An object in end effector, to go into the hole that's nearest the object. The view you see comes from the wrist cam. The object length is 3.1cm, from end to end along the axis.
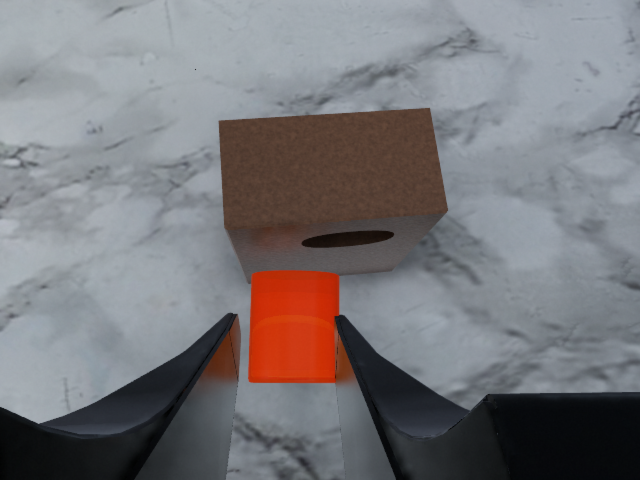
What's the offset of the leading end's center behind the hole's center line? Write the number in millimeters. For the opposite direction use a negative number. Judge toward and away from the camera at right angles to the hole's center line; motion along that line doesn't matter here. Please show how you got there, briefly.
Leading end at (295, 275), hole at (347, 239)
Gap along the axis ≈ 8.5 mm
Pushed straight in, it lands at (293, 247)
Its miss has a component of 2.6 px away from the viewer
Scale that way ≈ 0.85 px/mm
Offset = 2.6 / 0.85 = 3.1 mm
Answer: 3.1
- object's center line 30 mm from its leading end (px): (293, 379)
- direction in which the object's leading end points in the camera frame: [0.01, -0.96, 0.27]
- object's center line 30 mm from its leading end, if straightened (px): (305, 379)
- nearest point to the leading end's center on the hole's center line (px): (351, 267)
